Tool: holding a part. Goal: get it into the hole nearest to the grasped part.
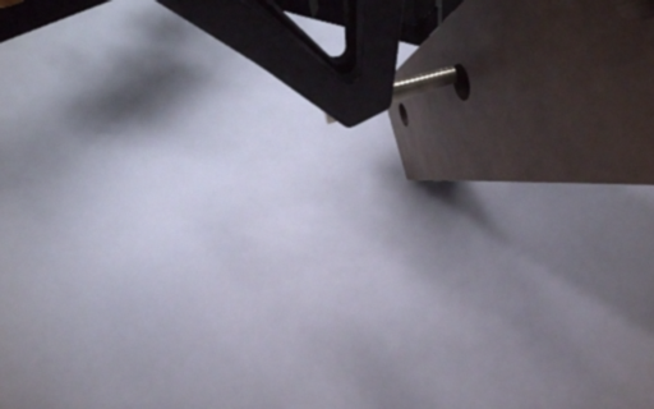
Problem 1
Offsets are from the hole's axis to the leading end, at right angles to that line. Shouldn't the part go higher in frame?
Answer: No
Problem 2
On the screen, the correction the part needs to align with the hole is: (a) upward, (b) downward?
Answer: (b) downward
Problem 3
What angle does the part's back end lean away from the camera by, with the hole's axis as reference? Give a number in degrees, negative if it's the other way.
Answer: +1.3
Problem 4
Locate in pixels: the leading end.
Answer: (453, 74)
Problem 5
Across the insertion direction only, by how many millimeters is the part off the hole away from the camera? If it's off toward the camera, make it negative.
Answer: -1.6 mm
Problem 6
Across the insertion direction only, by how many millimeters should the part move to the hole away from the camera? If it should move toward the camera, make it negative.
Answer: +1.6 mm
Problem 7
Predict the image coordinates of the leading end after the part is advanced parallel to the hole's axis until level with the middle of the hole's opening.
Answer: (461, 71)
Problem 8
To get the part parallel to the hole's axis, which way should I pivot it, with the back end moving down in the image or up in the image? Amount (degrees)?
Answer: 0.3° down
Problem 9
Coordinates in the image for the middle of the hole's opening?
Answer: (460, 82)
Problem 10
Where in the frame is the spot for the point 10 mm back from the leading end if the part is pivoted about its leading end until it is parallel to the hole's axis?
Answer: (422, 83)
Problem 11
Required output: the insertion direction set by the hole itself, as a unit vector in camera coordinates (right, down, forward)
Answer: [0.95, -0.29, 0.06]
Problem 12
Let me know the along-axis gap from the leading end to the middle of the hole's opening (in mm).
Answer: 2.3
